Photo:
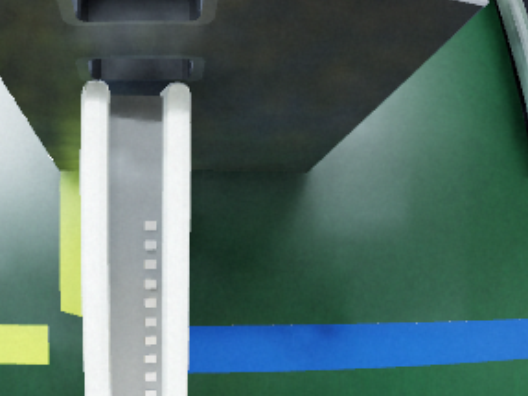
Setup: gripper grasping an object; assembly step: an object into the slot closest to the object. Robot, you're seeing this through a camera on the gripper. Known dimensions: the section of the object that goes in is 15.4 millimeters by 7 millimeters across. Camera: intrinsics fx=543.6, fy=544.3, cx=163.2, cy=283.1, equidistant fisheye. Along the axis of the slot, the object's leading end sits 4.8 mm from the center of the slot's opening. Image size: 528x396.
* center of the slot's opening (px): (140, 69)
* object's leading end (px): (135, 83)
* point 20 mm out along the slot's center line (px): (139, 192)
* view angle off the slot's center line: 64 degrees
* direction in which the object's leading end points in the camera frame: [0.00, -0.99, -0.17]
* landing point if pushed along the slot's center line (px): (135, 55)
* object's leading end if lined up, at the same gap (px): (140, 96)
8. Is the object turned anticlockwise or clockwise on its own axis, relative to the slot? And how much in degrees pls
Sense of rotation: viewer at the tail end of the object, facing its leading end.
clockwise, 9 degrees
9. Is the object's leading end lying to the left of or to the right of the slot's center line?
left
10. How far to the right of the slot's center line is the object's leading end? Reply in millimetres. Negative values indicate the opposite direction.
-0.8
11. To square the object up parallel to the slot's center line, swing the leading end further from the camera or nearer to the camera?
further
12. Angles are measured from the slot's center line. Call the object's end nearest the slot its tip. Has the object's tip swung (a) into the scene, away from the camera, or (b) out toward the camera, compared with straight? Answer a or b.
b
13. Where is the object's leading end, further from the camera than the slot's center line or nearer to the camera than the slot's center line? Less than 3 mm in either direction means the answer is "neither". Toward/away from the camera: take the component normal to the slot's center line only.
nearer
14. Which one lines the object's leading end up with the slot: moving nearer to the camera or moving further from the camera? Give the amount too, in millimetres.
further, 4.9 mm
